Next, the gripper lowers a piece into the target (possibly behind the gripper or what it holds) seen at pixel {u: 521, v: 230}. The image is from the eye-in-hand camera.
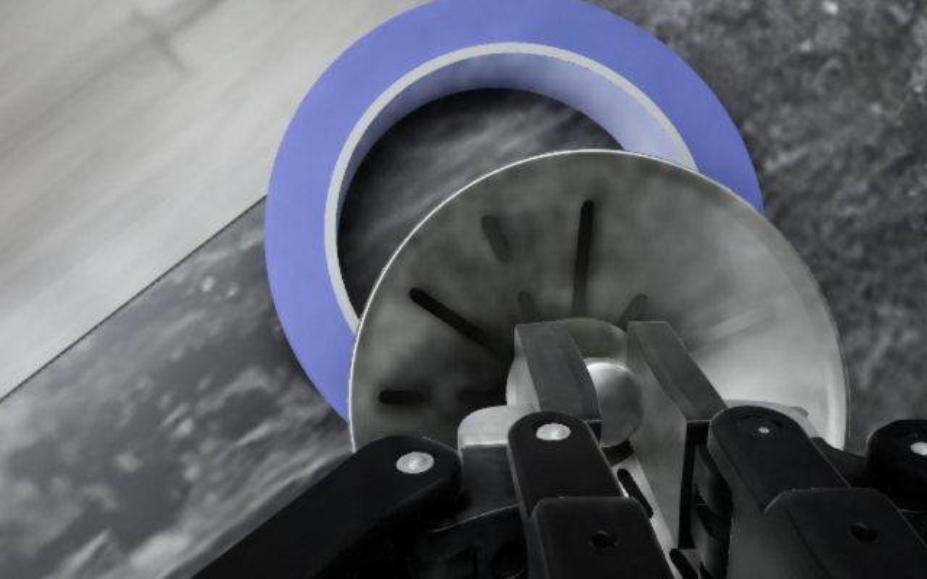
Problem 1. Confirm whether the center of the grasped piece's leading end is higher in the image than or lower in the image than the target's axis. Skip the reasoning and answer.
Lower

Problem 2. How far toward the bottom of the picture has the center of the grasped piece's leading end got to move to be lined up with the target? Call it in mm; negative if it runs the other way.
-33

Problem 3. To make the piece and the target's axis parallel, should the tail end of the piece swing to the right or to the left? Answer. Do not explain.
Right
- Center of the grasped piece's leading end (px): (580, 393)
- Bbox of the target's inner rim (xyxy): [336, 53, 699, 418]
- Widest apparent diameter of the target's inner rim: 372 px
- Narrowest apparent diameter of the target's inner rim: 359 px
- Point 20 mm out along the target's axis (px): (541, 213)
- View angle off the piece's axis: 12 degrees
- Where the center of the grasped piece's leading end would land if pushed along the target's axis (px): (559, 392)
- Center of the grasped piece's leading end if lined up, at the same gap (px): (538, 215)
